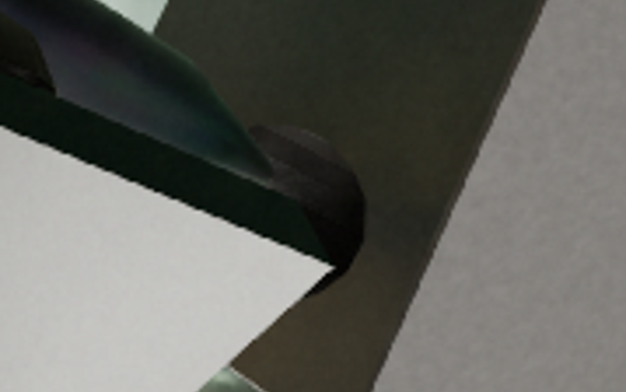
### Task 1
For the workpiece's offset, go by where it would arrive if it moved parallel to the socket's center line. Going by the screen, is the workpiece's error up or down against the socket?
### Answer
The error is up on the screen.

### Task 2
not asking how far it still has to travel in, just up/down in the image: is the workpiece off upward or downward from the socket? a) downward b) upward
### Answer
b

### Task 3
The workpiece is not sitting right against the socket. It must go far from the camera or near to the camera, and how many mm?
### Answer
Far from the camera, by 2.3 mm.

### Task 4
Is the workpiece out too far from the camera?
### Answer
No

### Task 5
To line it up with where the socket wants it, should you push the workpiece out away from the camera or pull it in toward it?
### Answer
Push out
